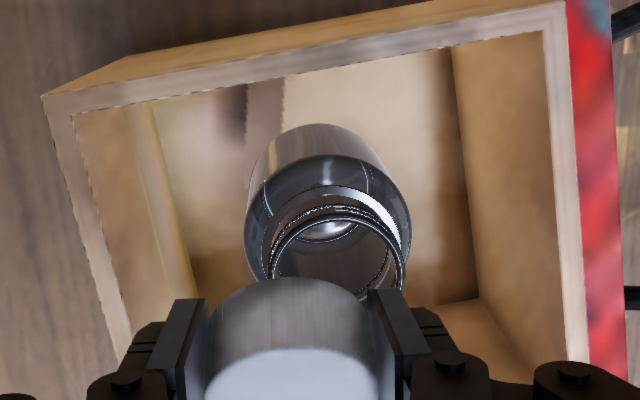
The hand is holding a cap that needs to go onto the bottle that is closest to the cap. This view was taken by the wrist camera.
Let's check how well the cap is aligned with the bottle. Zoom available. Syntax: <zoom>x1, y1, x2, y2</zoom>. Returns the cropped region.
<zoom>120, 40, 480, 400</zoom>
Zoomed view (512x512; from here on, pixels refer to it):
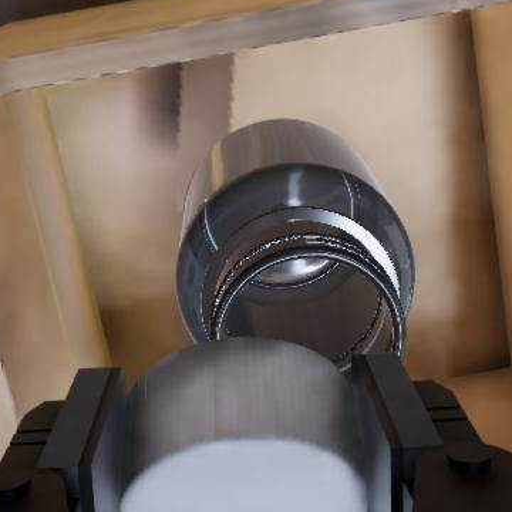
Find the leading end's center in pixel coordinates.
(240, 414)
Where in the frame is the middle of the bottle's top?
(309, 341)
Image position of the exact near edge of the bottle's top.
(298, 247)
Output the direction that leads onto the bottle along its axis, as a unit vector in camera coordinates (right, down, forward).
[-0.06, -0.29, 0.96]
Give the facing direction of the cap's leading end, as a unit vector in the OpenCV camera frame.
[-0.07, -0.66, 0.75]
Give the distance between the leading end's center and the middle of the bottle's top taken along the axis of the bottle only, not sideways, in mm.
9 mm
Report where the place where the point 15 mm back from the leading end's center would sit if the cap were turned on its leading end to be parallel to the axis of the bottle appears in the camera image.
(243, 463)
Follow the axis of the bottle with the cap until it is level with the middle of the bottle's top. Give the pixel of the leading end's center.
(239, 390)
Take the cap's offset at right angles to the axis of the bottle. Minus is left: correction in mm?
12 mm
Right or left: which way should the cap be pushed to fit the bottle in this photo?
It should be pushed to the right.
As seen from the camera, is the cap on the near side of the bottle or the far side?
far
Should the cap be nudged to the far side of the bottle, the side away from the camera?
No
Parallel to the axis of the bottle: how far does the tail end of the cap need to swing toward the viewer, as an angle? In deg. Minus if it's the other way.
24.5
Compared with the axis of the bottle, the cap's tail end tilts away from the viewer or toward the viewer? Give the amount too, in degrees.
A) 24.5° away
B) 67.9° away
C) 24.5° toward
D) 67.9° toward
A
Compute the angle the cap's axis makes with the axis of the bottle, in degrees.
24.5°
